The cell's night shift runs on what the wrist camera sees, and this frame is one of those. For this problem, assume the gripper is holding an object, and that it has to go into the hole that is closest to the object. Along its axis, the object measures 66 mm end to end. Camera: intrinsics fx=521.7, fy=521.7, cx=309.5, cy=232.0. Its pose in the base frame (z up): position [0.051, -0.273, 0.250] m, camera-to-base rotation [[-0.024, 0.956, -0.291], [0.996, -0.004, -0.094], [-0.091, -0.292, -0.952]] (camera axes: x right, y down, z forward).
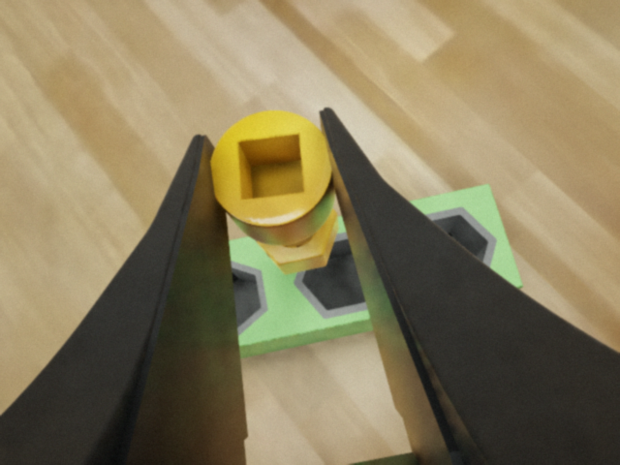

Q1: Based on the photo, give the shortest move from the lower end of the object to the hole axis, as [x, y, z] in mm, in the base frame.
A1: [6.3, 13.2, 0.0]

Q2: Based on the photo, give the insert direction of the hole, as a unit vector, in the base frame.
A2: [0.00, 0.00, -1.00]

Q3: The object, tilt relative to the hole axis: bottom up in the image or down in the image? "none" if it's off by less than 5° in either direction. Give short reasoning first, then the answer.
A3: Bottom at (298, 236)
50 mm back along its center line: (279, 189)
If it were straight, that would be at (277, 182)
The difference has a component of 7.4 px down in the image
At about 3.57 px/mm, that's 7.4 / 3.57 = 2.1 mm
Its tail end leans asin(2.1 / 50) = 2° that way, so its bottom points up in the image
=> none

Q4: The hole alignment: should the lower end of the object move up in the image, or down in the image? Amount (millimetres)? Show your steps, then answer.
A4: Bottom at (298, 236), hole at (339, 273)
Gap along the axis ≈ 31.3 mm
Pushed straight in, it lands at (307, 258)
Its miss has a component of 15.9 px up in the image
Scale that way ≈ 2.4 px/mm
Offset = 15.9 / 2.4 = 6.6 mm
=> down, 6.6 mm

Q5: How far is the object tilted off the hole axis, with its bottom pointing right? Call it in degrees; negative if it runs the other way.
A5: -1

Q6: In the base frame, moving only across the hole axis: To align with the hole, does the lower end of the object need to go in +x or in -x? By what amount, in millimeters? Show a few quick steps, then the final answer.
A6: Move right ≈ 13.0 mm, along [-0.02, 1.00, 0.00]
Move down in the image ≈ 6.6 mm, along [1.00, 0.02, 0.00]
x: 13.0 × -0.02 + 6.6 × 1.0 = 6.3 mm
=> +x, 6.3 mm
